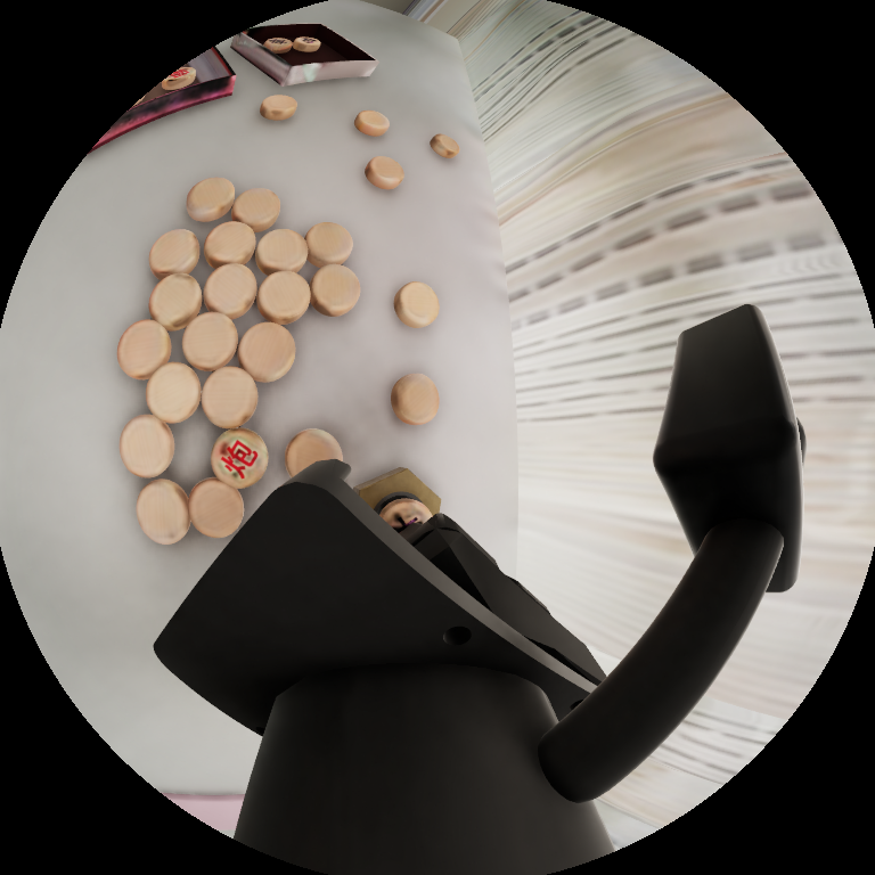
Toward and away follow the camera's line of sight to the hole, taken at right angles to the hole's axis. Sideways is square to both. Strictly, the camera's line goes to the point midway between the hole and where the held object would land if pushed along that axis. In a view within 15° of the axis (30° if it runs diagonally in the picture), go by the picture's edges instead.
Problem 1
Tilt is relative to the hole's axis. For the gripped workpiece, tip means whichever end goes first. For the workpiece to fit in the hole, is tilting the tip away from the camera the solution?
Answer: No
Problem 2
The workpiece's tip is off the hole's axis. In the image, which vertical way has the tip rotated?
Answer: Up
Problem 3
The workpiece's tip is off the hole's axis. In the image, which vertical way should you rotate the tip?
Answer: Down
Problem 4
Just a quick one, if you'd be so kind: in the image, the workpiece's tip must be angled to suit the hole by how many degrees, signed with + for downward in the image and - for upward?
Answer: +7.6°
